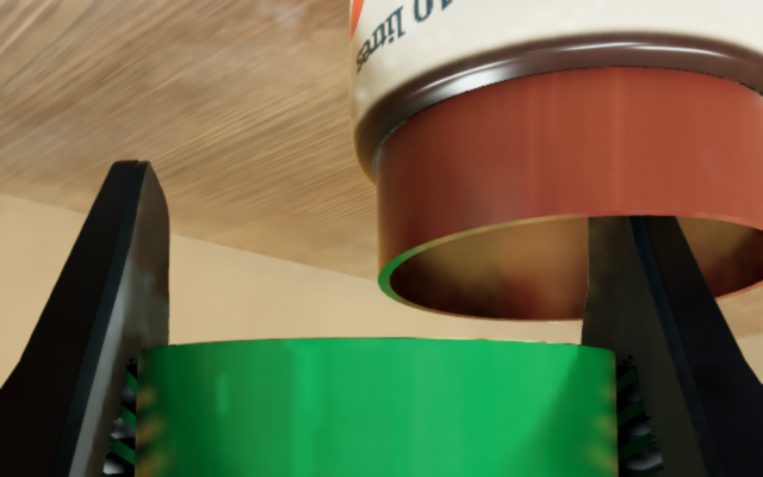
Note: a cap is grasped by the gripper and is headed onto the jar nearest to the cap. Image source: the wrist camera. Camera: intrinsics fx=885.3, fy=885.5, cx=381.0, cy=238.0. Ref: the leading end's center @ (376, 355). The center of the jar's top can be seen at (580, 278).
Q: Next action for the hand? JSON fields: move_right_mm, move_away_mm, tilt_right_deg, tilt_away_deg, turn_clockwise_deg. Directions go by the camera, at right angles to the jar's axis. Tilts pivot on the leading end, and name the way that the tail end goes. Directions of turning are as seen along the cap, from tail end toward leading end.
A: {"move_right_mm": 30.0, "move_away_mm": -0.2, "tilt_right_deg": 1, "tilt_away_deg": -7, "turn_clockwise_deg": 0}
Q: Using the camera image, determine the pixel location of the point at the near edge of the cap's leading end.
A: (339, 336)
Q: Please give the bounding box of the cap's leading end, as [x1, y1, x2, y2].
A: [138, 336, 614, 367]
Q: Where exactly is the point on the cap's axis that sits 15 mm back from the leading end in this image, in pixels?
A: (376, 461)
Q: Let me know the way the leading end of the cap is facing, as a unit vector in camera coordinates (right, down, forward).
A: [0.00, -0.98, 0.19]
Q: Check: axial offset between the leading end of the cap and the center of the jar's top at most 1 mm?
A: no
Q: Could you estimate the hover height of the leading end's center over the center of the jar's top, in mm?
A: 10.3 mm
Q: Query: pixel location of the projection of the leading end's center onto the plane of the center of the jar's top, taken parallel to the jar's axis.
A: (376, 287)
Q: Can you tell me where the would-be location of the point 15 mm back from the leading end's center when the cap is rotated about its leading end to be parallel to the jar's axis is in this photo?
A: (378, 461)
